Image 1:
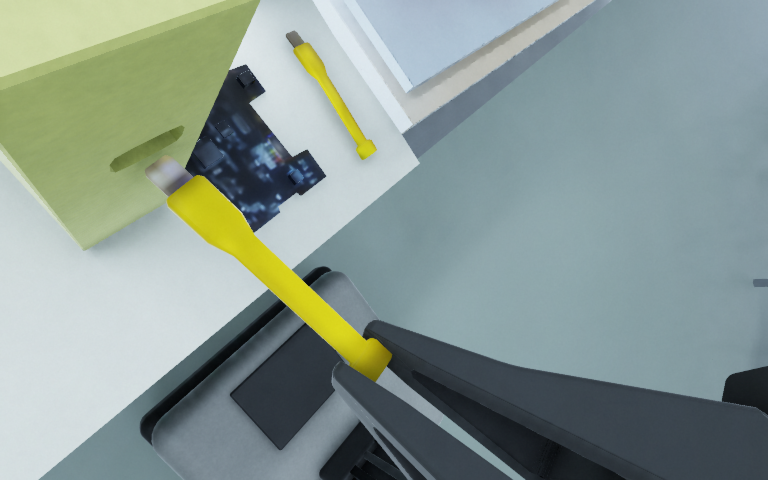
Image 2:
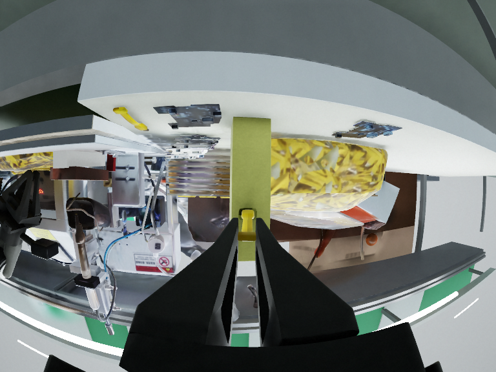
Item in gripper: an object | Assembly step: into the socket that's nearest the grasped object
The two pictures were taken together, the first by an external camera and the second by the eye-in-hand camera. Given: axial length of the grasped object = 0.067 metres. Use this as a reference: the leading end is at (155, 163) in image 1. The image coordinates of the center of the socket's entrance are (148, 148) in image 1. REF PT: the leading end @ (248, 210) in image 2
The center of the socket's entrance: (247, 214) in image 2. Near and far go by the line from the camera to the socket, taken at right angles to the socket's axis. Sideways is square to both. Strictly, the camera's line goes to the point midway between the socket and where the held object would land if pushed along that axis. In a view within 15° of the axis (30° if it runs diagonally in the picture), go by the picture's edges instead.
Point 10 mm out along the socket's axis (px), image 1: (182, 191)

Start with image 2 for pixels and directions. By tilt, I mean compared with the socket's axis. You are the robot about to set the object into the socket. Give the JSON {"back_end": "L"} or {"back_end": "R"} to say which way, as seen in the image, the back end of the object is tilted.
{"back_end": "L"}

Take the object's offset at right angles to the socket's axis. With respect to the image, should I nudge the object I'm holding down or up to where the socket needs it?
down
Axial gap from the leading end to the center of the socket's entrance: 2.1 mm
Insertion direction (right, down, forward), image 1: [-0.55, -0.80, -0.23]
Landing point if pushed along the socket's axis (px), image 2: (247, 210)
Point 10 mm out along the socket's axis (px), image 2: (249, 216)

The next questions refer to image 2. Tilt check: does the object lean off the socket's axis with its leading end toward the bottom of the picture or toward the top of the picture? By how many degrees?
5° up
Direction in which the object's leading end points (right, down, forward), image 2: [0.01, -0.11, 0.99]
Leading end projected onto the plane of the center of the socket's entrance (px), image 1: (148, 154)
